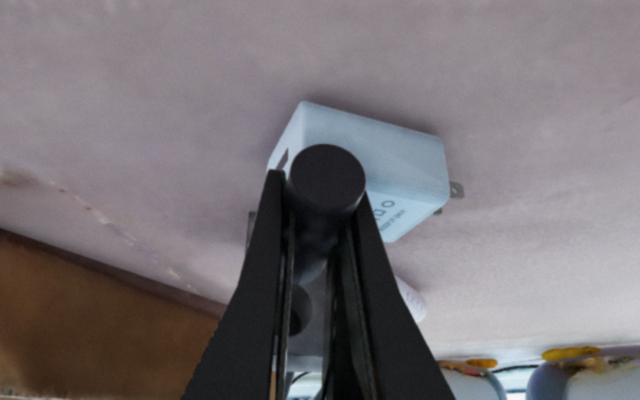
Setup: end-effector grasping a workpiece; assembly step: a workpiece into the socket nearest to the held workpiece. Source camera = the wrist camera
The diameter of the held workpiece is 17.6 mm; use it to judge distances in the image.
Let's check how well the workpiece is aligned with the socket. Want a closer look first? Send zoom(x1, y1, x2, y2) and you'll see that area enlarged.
zoom(140, 130, 410, 400)
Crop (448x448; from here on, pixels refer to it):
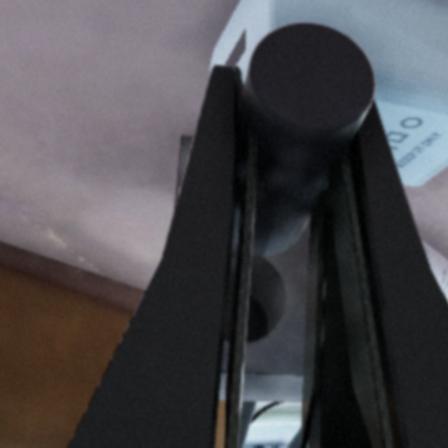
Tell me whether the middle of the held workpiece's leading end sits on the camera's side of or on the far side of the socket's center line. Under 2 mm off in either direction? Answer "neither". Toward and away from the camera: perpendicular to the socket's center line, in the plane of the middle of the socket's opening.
far side
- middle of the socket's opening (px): (240, 295)
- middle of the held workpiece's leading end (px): (260, 213)
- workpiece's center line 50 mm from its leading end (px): (312, 76)
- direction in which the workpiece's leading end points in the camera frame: [-0.19, 0.49, 0.85]
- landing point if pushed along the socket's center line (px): (241, 268)
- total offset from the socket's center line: 6.5 mm
